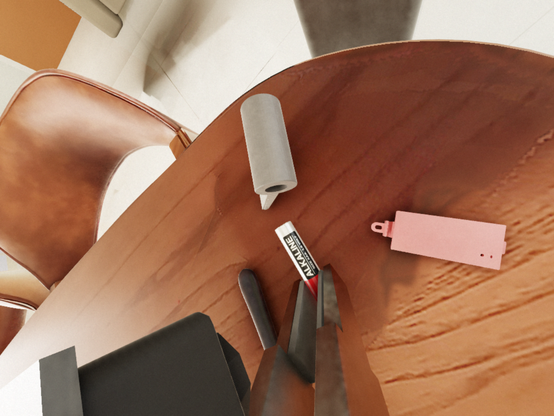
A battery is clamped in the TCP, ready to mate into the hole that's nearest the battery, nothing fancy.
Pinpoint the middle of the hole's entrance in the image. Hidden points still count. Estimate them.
(276, 188)

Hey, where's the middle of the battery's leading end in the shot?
(282, 225)

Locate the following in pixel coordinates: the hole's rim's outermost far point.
(276, 191)

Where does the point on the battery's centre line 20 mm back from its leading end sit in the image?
(301, 256)

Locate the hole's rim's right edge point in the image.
(287, 186)

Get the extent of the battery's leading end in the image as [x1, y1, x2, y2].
[274, 220, 290, 229]

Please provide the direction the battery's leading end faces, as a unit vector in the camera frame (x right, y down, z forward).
[-0.51, -0.85, 0.15]

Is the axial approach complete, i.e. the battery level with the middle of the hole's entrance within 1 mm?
No

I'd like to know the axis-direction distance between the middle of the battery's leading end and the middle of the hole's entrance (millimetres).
20.5

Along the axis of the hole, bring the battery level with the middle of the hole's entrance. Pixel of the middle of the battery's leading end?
(275, 190)

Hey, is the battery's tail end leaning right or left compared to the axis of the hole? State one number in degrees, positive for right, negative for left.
20

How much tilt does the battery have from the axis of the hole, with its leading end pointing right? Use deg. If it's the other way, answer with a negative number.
-20

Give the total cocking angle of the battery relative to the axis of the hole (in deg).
20
